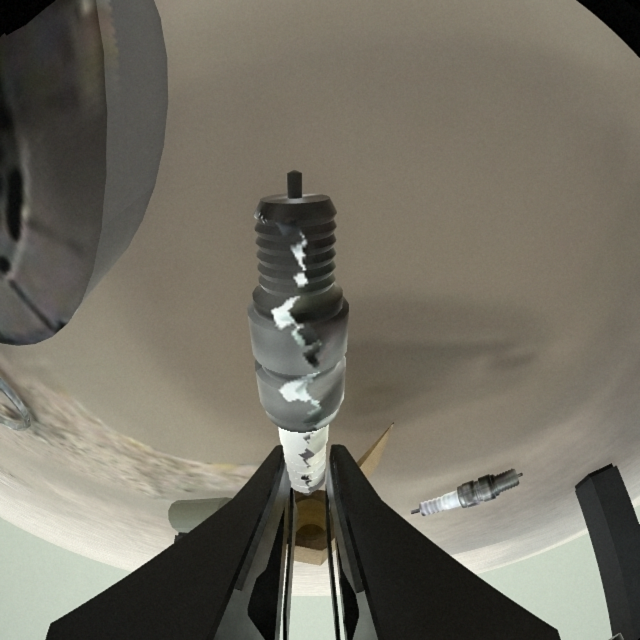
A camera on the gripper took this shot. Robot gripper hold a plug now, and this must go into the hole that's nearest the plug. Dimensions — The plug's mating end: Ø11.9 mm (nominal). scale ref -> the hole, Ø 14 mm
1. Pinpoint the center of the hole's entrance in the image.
(309, 517)
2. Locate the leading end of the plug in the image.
(307, 491)
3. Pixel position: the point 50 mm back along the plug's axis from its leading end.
(300, 368)
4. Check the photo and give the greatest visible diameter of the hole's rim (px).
41 px
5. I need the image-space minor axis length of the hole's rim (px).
37 px
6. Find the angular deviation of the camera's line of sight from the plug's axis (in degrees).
29.3°
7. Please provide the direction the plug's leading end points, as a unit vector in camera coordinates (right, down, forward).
[0.00, 0.86, 0.51]
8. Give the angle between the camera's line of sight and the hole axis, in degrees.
15.2°
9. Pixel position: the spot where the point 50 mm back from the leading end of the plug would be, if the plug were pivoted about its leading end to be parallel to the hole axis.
(302, 399)
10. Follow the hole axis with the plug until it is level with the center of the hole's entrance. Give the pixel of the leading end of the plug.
(308, 505)
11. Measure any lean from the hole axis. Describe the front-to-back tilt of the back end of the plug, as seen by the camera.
Leaning away from the camera
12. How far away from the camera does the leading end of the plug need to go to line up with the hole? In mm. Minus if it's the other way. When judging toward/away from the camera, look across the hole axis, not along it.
-5
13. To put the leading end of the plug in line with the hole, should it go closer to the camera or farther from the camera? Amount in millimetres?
closer, 5 mm
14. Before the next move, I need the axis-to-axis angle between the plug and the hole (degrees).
9.5°
